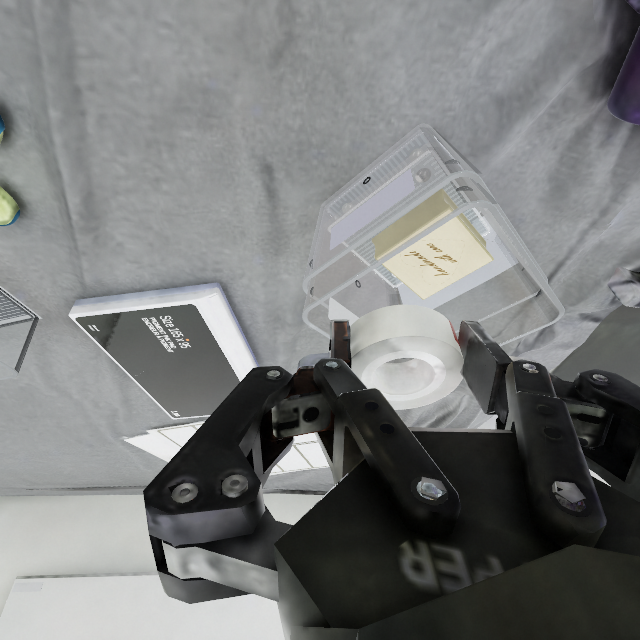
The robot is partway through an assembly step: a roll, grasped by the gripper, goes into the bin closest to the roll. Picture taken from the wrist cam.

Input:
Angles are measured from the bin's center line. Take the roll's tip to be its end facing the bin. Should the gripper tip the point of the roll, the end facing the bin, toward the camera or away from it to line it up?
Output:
Toward the camera

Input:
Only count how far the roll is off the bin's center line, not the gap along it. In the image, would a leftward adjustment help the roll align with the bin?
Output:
No

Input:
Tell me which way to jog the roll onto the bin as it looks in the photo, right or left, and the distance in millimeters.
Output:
Right, 20 millimeters

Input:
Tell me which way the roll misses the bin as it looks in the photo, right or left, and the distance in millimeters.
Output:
Left, 20 millimeters
